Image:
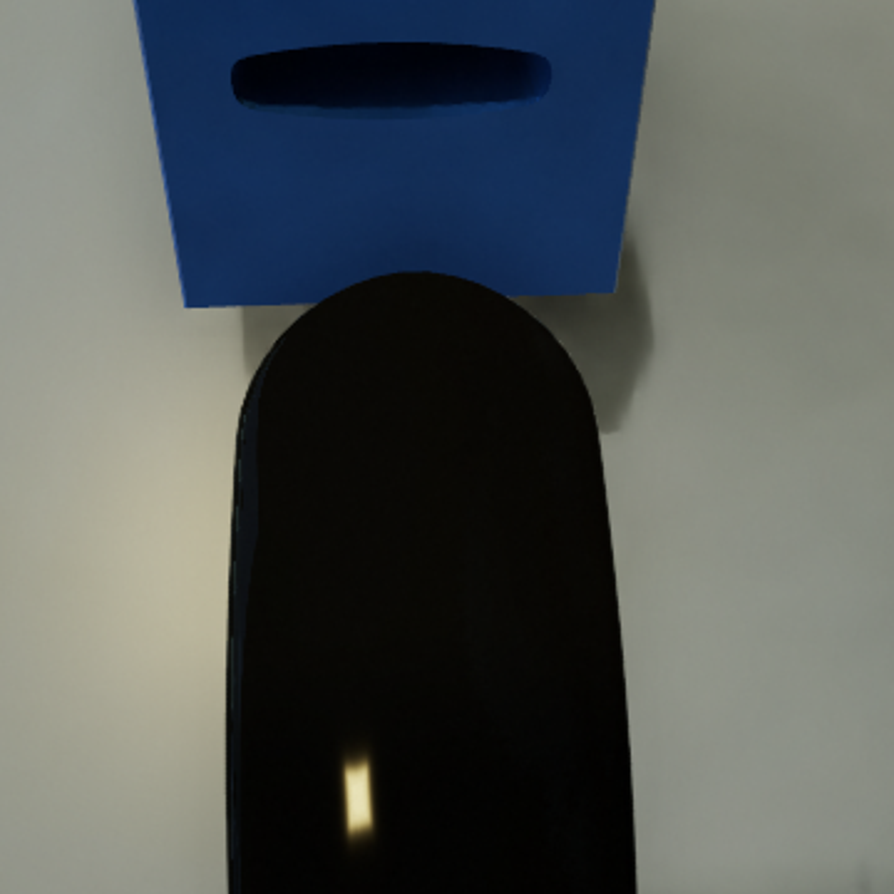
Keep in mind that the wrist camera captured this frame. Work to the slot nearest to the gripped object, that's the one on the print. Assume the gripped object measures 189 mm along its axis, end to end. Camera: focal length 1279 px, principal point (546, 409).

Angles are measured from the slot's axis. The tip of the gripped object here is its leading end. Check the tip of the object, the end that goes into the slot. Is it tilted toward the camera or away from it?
Toward the camera
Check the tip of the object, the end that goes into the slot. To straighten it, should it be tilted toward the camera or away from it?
Away from it
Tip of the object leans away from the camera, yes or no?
No
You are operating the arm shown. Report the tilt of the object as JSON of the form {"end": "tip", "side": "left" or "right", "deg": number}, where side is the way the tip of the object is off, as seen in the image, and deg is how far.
{"end": "tip", "side": "right", "deg": 4}
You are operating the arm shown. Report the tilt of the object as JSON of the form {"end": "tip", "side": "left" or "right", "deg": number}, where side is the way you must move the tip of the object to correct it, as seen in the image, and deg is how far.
{"end": "tip", "side": "left", "deg": 4}
